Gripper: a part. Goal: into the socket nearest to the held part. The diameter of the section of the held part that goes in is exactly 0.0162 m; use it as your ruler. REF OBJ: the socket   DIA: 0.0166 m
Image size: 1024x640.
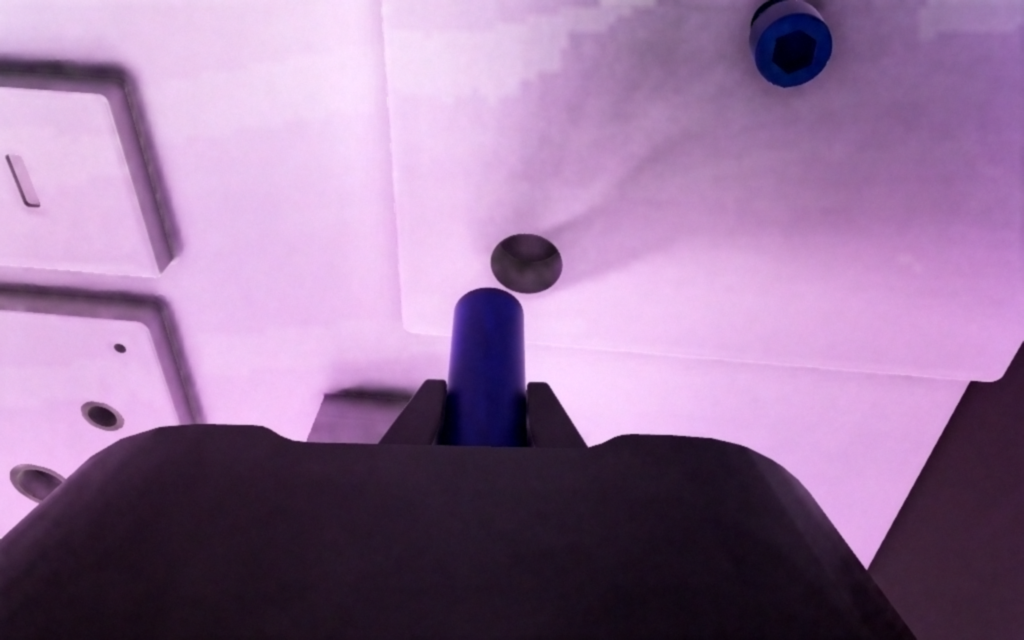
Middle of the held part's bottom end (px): [488, 314]
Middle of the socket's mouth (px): [526, 264]
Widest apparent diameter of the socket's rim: 71 px
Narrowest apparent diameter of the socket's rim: 59 px
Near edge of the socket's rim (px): [531, 234]
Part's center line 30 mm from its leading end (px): [484, 406]
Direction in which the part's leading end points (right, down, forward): [0.01, -0.62, 0.79]
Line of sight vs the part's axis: 38 deg

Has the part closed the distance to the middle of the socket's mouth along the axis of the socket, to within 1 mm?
No
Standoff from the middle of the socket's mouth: 11.8 mm
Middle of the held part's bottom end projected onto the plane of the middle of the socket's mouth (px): [494, 284]
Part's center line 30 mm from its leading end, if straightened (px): [471, 406]
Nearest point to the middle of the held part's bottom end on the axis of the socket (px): [522, 294]

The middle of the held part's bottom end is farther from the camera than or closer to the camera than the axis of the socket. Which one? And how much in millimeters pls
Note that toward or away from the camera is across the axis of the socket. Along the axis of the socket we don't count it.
Farther, 7.2 mm

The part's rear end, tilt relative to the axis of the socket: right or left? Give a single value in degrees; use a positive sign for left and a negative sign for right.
-5

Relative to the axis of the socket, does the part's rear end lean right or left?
Right
